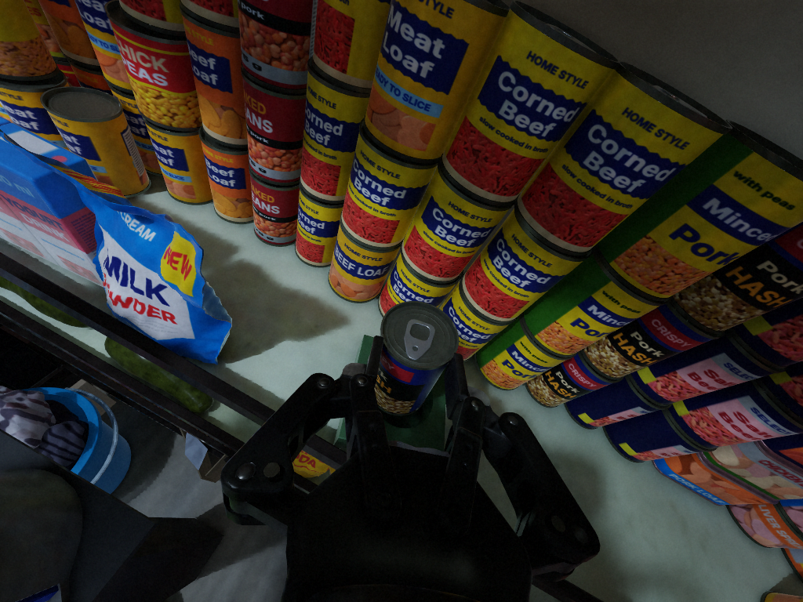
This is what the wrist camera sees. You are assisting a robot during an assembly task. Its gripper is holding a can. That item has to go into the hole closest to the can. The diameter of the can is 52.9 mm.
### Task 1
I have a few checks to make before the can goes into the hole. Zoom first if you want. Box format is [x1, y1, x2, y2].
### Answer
[320, 320, 470, 470]
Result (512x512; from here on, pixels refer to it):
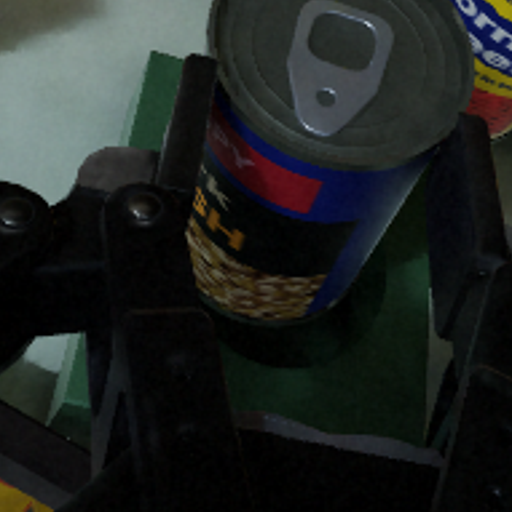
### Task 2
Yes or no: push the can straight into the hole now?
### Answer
No. Swing the can's rear end 6° right and 4° toward the bottom of the picture, pivoting on its leading end. Move the can 6.4 mm right and 5.9 mm toward the bottom of the picture. Then guide it straight in.
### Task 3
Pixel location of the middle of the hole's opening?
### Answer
(285, 253)
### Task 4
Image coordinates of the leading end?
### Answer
(267, 221)
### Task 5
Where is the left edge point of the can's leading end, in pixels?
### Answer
(162, 215)
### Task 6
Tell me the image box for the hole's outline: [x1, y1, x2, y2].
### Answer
[178, 152, 386, 369]
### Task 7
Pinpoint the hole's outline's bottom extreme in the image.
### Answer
(285, 369)
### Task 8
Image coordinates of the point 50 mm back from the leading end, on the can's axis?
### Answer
(308, 123)
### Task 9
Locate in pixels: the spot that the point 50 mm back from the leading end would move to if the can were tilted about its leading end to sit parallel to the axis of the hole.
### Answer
(333, 140)
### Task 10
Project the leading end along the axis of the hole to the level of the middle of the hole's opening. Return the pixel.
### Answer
(261, 228)
